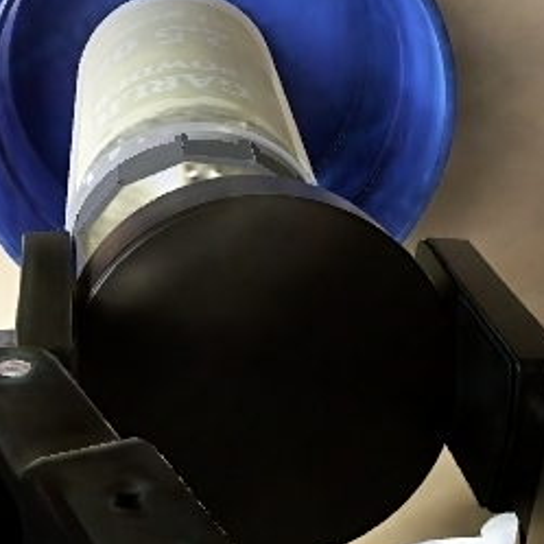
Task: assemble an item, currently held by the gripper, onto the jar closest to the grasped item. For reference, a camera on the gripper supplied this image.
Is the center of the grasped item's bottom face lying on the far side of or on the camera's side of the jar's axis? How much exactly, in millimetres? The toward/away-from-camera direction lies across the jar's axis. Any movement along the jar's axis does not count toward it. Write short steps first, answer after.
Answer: Leading end at [244, 352], jar at [201, 275]
Gap along the axis ≈ 39.6 mm
Pushed straight on, it lands at [218, 231]
Its miss has a component of 40.4 px towards the camera
Scale that way ≈ 5.12 px/mm
Offset = 40.4 / 5.12 = 7.9 mm
Final answer: Camera's side, 7.9 mm

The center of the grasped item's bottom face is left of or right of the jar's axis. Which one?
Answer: Right

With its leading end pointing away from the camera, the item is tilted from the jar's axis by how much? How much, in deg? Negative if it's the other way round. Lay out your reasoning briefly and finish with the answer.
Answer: Leading end at [244, 352]
10 mm back along its center line: [258, 377]
If it were straight, that would be at [253, 391]
The difference has a component of 12.2 px towards the camera
At about 6.34 px/mm, that's 12.2 / 6.34 = 1.9 mm
Its back end leans asin(1.9 / 10) = 11° that way, so its leading end points away from the camera
Final answer: 11

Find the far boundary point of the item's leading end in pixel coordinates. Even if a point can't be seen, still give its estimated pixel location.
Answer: [280, 517]

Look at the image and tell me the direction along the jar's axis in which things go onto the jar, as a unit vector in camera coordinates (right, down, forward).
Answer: [0.05, -0.42, 0.90]

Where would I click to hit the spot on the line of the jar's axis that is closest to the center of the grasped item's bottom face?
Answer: [223, 403]
